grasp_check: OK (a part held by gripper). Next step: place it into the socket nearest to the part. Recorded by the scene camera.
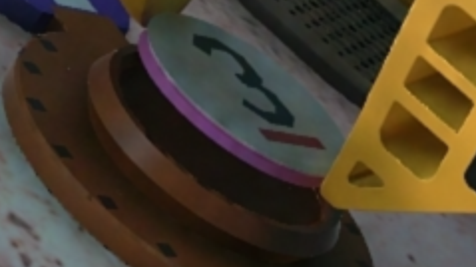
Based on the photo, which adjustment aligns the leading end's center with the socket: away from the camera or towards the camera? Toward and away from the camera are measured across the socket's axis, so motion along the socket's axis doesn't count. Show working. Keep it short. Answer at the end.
Leading end at [239, 106], socket at [228, 136]
Gap along the axis ≈ 6.0 mm
Pushed straight in, it lands at [218, 134]
Its miss has a component of 4.0 px towards the camera
Scale that way ≈ 2.28 px/mm
Offset = 4.0 / 2.28 = 1.8 mm
Answer: Away
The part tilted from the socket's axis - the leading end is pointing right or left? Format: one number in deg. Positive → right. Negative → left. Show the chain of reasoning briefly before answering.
Leading end at [239, 106]
10 mm back along its center line: [274, 60]
If it were straight, that would be at [273, 60]
The difference has a component of 0.2 px right
At about 6.19 px/mm, that's 0.2 / 6.19 = 0.0 mm
Its top leans asin(0.0 / 10) = 0° that way
Answer: 0
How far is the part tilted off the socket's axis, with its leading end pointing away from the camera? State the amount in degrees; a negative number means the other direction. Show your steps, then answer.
If it were straight, the part would be seen about 69° from end-on
It's seen about 70° from end-on
Its top leans 70 - 69 = 1° away from the camera, so its leading end points towards the camera
Answer: -1
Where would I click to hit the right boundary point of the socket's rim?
[331, 213]
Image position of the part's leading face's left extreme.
[141, 32]
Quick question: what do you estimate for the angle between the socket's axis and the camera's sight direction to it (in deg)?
68
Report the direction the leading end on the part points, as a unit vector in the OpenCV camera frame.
[-0.57, 0.73, 0.36]
